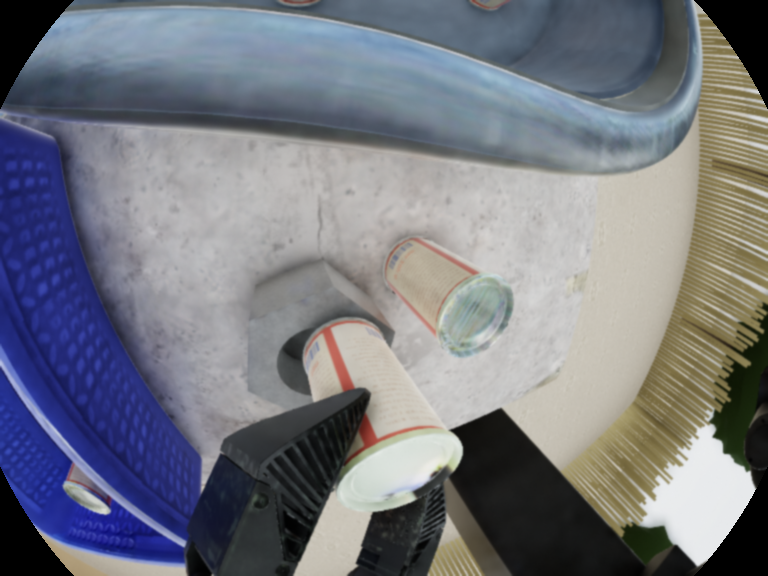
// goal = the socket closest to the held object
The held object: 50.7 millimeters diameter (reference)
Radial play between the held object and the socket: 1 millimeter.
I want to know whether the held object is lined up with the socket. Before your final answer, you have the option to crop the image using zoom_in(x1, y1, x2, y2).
zoom_in(160, 250, 460, 550)
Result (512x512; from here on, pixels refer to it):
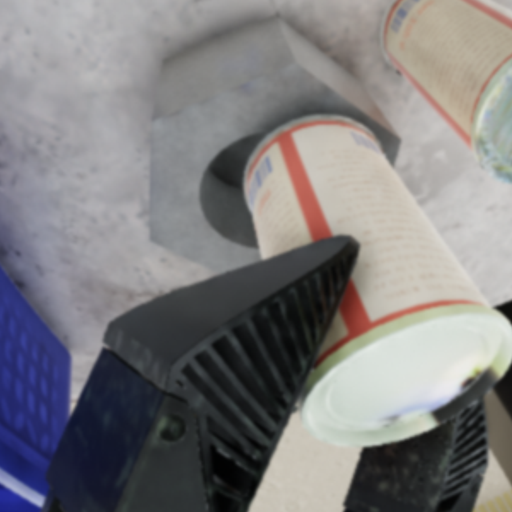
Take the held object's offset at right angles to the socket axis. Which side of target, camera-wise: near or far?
Near.
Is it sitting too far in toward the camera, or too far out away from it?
Too far in toward the camera
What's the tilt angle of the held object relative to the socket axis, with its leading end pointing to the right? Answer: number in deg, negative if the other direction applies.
-1
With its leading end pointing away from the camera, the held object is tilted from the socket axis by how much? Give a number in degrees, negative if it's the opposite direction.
1
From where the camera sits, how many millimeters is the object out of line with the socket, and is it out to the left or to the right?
16.3 mm, to the right
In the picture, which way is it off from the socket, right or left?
right
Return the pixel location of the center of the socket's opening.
(272, 194)
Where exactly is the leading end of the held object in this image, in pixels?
(316, 179)
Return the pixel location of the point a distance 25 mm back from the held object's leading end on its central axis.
(335, 223)
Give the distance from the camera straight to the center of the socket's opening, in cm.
18.1 cm
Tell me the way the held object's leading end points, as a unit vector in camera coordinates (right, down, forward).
[-0.34, -0.35, 0.87]
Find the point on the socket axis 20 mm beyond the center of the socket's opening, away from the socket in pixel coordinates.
(282, 230)
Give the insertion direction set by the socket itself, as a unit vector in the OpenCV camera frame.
[-0.33, -0.38, 0.87]
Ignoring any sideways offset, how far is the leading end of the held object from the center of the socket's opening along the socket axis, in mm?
4.3 mm
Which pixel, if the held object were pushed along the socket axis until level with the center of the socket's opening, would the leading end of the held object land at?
(313, 172)
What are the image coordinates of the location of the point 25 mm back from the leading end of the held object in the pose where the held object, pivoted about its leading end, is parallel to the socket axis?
(334, 224)
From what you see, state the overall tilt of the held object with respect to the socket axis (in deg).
2 deg
